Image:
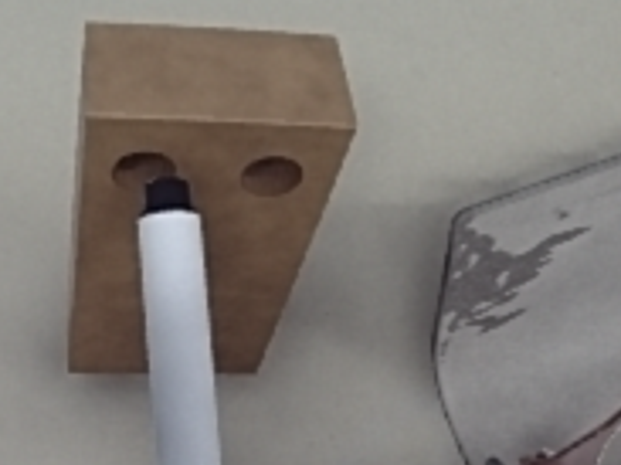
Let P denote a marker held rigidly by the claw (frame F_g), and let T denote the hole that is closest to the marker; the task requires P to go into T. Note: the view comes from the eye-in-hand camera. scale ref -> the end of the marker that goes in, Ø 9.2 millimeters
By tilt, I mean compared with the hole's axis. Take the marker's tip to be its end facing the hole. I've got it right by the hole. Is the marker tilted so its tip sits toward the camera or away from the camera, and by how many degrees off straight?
Tip toward the camera, 21.9°
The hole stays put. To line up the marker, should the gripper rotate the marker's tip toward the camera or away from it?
Rotate the tip 21.9° away from the camera.
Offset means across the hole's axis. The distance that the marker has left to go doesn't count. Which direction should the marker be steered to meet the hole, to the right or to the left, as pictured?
It should be steered to the left.
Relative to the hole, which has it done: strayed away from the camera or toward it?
toward
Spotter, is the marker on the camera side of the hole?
Yes
